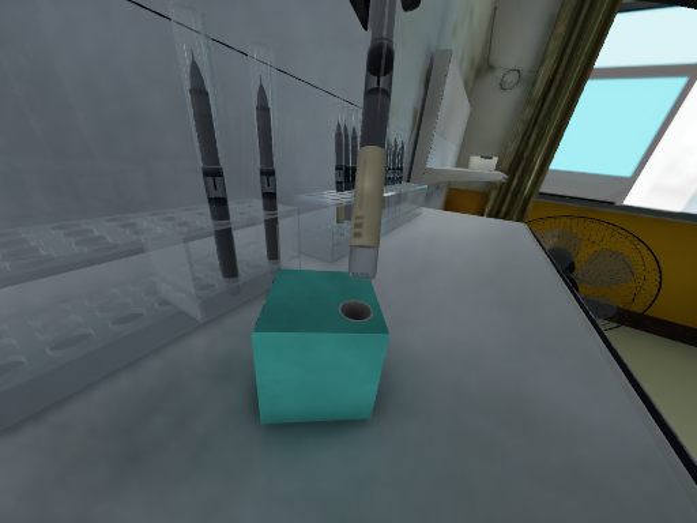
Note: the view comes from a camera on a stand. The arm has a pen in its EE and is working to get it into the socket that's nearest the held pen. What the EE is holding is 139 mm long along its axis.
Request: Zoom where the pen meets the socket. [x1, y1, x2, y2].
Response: [230, 140, 450, 360]
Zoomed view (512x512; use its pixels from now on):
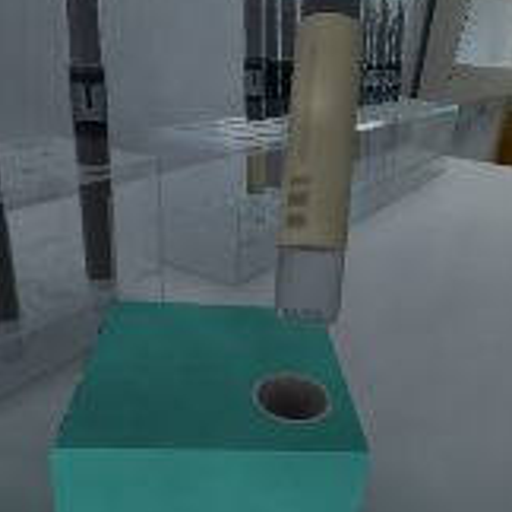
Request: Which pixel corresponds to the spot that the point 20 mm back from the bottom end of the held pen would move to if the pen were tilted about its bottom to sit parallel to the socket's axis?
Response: (324, 189)
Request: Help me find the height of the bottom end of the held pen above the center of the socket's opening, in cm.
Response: 1.20
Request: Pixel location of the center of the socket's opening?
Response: (292, 396)
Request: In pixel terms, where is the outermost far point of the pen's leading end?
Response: (305, 325)
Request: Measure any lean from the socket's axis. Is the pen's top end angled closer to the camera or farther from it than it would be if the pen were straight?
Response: It's angled farther from the camera.
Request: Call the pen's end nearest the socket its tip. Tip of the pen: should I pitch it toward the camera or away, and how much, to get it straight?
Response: Away, 29°
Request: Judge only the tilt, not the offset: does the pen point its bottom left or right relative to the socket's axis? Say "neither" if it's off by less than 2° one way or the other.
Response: Right
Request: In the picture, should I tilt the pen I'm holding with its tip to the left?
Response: Yes
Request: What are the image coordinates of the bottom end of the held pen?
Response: (305, 326)
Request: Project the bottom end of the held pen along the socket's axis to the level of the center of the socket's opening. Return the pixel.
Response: (295, 394)
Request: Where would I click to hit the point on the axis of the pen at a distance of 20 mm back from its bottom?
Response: (316, 188)
